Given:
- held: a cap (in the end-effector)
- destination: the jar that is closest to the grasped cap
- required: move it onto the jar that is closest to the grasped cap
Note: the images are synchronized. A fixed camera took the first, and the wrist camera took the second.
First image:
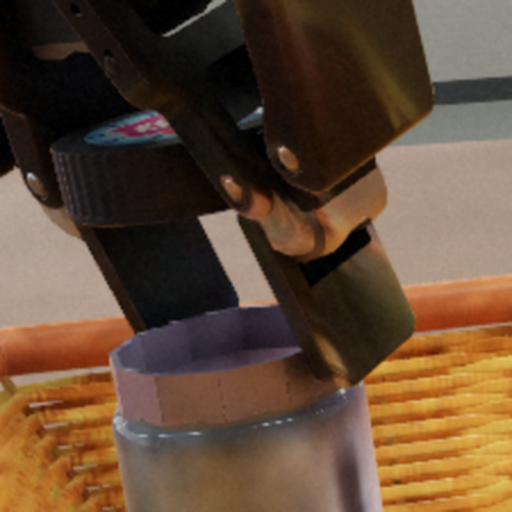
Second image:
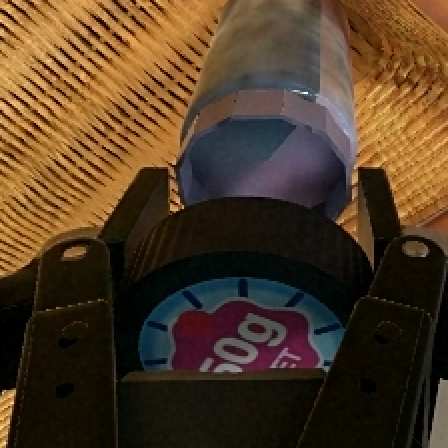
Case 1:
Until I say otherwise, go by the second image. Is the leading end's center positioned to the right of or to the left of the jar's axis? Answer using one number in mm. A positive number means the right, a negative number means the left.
0

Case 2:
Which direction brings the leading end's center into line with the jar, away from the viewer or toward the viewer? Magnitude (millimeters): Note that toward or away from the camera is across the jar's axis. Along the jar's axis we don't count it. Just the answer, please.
1 mm toward

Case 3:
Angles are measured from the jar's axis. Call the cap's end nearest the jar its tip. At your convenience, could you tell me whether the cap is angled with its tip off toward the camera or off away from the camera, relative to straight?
Away

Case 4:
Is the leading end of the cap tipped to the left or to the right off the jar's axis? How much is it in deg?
1° left

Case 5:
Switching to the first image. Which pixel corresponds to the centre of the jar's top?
x=229, y=336

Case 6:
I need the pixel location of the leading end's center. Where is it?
x=207, y=187

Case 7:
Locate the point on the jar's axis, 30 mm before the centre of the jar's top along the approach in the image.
x=205, y=185

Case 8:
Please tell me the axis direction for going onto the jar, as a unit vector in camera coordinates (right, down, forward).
[0.10, 0.97, 0.21]

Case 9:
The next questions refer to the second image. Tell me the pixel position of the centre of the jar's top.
x=264, y=185

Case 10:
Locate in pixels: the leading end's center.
x=251, y=291

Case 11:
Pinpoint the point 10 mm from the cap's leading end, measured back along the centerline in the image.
x=245, y=336

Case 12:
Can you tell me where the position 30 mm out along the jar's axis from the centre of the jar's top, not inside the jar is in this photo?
x=249, y=292

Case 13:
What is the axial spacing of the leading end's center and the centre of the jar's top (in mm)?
30

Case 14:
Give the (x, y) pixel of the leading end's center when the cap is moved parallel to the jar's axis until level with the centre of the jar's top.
x=265, y=186

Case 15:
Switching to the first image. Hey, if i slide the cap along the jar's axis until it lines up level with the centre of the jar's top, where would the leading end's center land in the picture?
x=230, y=335
